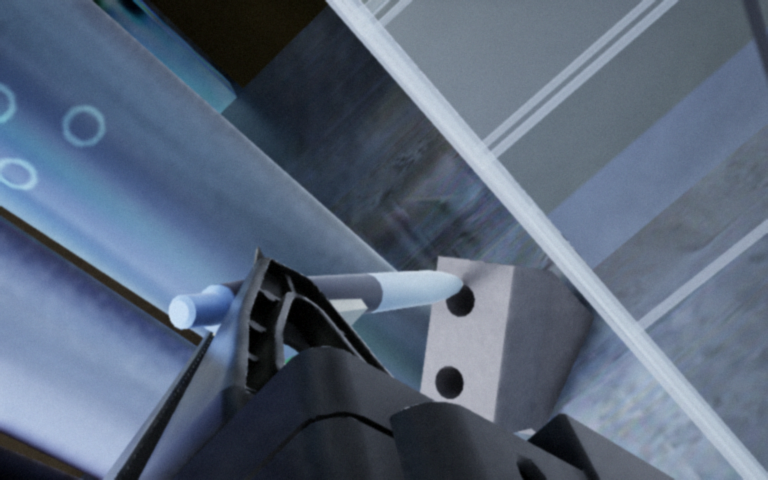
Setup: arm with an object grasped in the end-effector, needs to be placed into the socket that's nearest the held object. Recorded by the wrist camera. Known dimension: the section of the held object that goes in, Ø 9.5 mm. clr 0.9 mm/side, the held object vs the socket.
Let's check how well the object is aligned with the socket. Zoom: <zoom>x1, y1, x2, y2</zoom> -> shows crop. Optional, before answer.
<zoom>400, 220, 510, 330</zoom>
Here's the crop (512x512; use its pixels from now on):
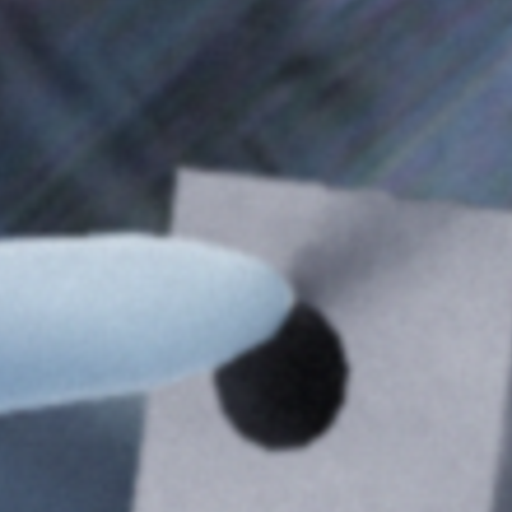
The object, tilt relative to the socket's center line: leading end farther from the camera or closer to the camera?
Farther
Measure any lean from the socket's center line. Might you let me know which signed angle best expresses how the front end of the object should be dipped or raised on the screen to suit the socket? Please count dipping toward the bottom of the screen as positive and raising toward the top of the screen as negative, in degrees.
+4°
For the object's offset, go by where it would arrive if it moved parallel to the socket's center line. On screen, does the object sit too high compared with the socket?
Yes
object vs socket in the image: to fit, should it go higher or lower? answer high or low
low
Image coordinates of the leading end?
[277, 298]
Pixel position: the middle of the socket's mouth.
[280, 374]
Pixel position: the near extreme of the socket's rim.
[348, 379]
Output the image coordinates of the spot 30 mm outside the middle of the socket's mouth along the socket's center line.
[59, 363]
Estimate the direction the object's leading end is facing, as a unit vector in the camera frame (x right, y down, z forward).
[0.43, 0.02, 0.90]
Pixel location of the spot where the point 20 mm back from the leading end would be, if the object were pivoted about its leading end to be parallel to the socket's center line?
[134, 286]
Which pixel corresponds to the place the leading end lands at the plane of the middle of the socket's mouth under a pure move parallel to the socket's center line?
[284, 298]
